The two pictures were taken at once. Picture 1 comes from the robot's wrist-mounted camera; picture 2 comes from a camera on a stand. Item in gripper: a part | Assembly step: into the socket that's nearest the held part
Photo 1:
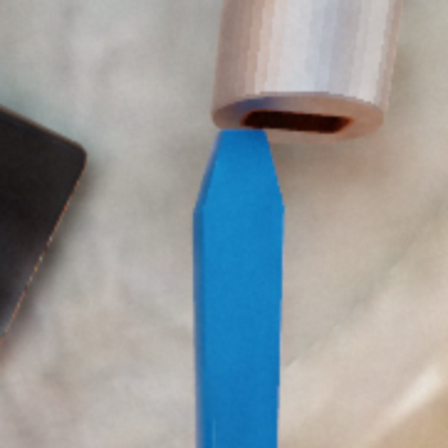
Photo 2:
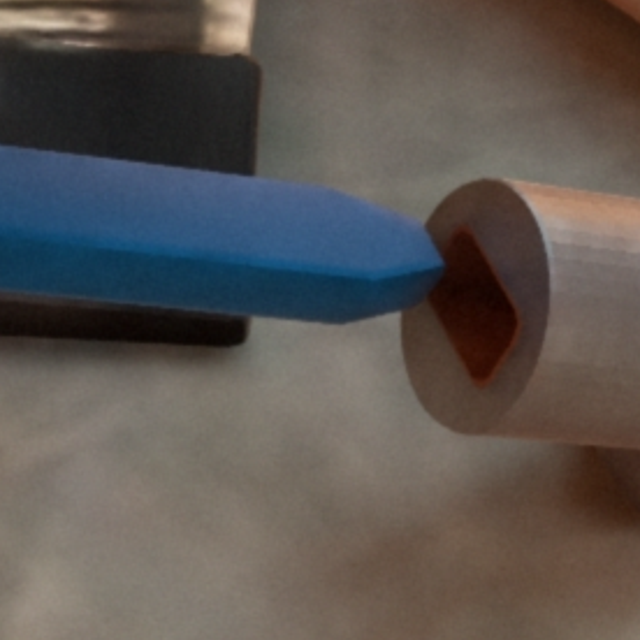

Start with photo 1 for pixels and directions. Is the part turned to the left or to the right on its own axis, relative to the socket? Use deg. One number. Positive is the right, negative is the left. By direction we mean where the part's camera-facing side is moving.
+5
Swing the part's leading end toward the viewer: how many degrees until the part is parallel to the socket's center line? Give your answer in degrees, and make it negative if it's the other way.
+3
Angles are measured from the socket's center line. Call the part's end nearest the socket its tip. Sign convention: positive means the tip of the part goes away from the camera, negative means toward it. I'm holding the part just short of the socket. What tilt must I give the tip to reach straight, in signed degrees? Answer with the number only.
-3
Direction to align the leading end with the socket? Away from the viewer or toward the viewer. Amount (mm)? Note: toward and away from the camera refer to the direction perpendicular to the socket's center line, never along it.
1 mm toward
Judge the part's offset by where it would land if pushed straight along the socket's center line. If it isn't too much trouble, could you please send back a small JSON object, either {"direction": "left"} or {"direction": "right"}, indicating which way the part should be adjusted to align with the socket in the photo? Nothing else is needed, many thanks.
{"direction": "right"}
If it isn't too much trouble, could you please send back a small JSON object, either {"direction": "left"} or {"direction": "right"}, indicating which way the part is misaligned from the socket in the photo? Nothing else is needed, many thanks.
{"direction": "left"}
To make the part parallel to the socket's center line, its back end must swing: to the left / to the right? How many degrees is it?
7° left
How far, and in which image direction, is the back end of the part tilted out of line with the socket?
7° to the right
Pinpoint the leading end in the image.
(238, 134)
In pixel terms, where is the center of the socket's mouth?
(295, 122)
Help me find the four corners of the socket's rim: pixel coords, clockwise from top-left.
(252, 109), (354, 117), (336, 134), (240, 125)
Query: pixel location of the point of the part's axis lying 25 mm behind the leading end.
(237, 281)
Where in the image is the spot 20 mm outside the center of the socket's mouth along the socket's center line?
(280, 243)
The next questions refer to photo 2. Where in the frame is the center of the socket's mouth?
(471, 305)
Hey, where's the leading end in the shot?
(418, 265)
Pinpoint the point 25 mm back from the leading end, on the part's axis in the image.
(252, 246)
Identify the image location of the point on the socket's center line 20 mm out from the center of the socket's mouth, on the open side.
(327, 288)
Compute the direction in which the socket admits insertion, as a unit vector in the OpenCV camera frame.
[0.86, 0.09, 0.50]
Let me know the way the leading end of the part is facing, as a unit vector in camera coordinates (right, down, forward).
[0.79, 0.07, 0.60]
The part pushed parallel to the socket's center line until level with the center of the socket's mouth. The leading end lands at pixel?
(432, 266)
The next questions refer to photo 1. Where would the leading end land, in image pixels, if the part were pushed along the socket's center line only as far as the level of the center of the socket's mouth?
(240, 121)
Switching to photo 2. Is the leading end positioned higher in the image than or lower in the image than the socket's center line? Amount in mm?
4 mm higher
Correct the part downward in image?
Yes
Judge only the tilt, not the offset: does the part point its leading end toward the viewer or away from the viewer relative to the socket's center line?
Away
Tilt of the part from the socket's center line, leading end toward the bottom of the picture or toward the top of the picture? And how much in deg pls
1° up
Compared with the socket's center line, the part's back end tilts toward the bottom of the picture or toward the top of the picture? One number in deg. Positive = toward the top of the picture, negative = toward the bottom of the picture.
-1
